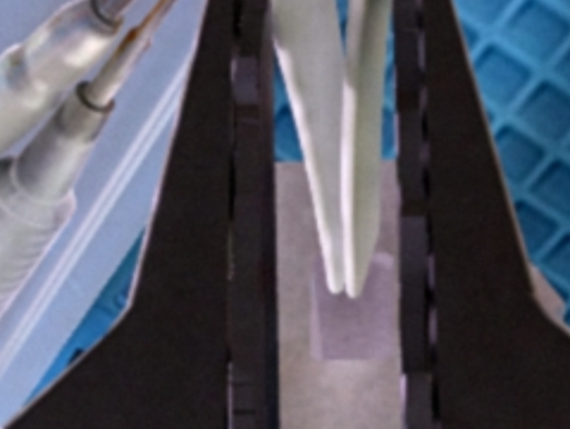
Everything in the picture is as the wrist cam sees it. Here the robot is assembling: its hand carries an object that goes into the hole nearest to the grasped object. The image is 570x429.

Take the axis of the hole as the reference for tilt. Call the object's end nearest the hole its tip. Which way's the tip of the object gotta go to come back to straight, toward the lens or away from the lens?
Toward
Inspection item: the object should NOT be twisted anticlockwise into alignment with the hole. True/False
False
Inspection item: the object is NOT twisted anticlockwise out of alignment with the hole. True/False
True
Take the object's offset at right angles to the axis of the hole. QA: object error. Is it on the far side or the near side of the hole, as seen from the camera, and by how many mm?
Far side, 3.2 mm
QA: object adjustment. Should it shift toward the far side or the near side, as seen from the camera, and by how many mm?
Near side, 3.2 mm
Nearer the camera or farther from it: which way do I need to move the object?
Nearer the camera.
